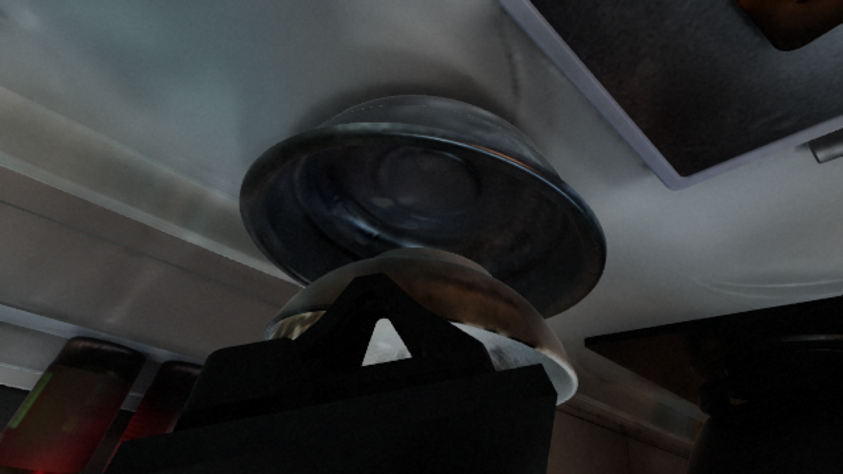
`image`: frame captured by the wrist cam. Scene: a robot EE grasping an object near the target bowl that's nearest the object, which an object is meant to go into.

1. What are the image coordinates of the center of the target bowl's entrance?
(414, 268)
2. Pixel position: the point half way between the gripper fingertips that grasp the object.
(375, 283)
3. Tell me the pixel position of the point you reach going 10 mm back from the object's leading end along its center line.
(427, 298)
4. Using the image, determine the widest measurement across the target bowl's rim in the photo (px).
346 px
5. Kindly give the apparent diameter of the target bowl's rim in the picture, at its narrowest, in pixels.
174 px
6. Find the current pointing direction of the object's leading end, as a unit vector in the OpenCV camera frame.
[0.15, -0.80, 0.59]
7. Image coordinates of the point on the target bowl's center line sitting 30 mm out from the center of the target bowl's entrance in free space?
(406, 310)
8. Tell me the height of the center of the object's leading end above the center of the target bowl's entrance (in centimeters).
0.28 cm
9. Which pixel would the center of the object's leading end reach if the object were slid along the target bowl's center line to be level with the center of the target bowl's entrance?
(430, 282)
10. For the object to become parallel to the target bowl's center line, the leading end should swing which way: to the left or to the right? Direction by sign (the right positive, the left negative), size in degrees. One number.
1
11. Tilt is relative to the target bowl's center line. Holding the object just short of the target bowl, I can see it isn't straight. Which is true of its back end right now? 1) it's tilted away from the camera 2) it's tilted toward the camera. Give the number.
2
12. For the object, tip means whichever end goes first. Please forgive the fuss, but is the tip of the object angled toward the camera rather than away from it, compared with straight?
No
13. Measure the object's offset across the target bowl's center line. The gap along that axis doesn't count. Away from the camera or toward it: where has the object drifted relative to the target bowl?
Away from it
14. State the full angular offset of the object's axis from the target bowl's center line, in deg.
3°
